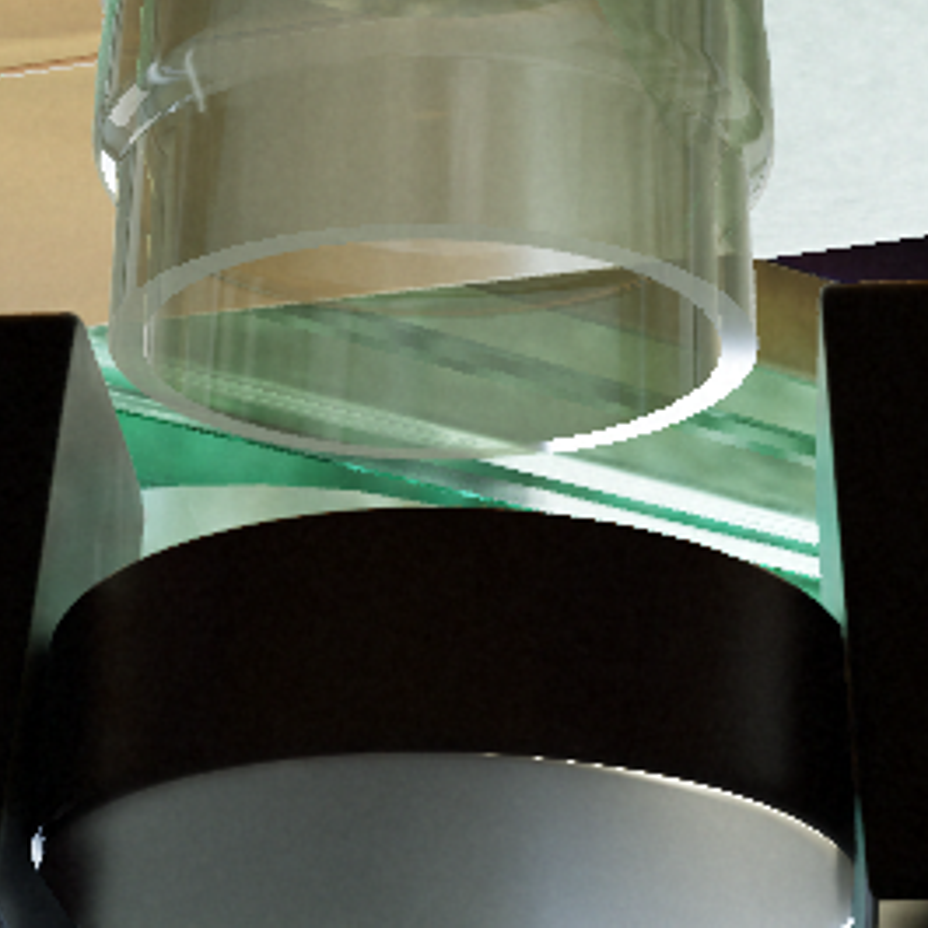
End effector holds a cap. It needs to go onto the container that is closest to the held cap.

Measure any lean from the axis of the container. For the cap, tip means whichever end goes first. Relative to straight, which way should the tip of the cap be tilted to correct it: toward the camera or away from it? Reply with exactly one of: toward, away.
toward
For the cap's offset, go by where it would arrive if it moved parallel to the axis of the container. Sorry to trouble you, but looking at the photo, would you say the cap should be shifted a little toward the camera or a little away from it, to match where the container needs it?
away
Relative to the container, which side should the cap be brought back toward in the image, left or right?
Left
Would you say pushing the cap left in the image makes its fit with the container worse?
No
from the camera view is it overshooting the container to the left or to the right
to the right
